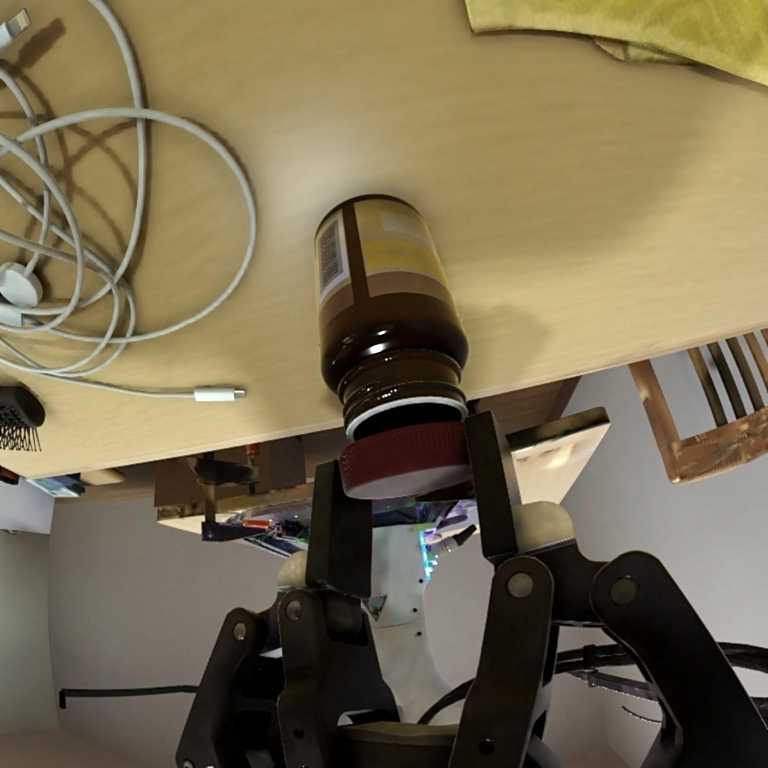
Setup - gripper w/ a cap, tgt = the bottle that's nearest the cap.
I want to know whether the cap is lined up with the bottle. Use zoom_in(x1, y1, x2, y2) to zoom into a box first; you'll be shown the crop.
zoom_in(270, 320, 510, 560)
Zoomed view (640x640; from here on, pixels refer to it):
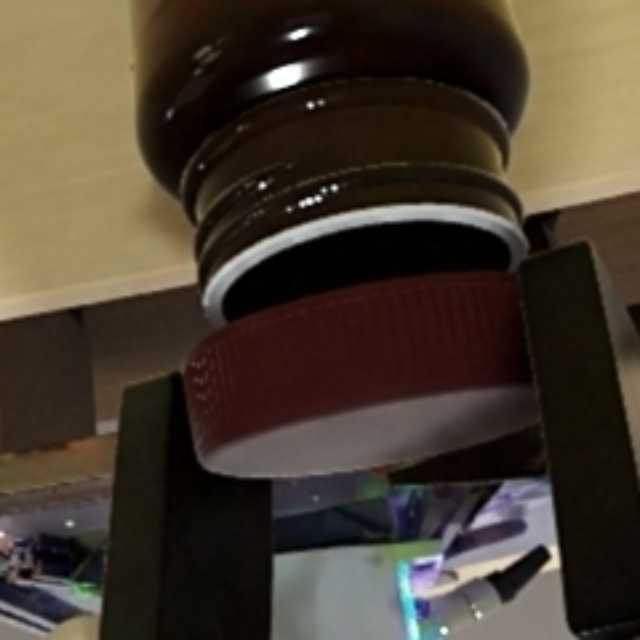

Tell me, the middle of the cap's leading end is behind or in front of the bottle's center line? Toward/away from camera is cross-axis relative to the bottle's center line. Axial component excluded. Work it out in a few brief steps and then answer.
Leading end at x=373, y=340, bottle at x=369, y=291
Gap along the axis ≈ 4.7 mm
Pushed straight on, it lands at x=366, y=300
Its miss has a component of 8.0 px away from the viewer
Scale that way ≈ 3.57 px/mm
Offset = 8.0 / 3.57 = 2.2 mm
Answer: behind

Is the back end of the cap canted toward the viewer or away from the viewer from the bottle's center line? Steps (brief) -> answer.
Leading end at x=373, y=340
10 mm back along its center line: x=390, y=431
If it were straight, that would be at x=390, y=429
The difference has a component of 2.4 px away from the viewer
At about 2.49 px/mm, that's 2.4 / 2.49 = 1.0 mm
Its back end leans asin(1.0 / 10) = 6° that way, so its leading end points toward the viewer
Answer: away

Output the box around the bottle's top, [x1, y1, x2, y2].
[203, 210, 530, 353]

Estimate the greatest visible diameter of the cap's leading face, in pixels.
387

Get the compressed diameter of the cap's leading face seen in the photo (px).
100

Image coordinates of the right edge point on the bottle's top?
x=531, y=259

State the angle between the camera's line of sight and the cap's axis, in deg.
75

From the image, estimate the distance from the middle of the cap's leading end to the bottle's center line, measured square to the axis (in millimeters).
2.3
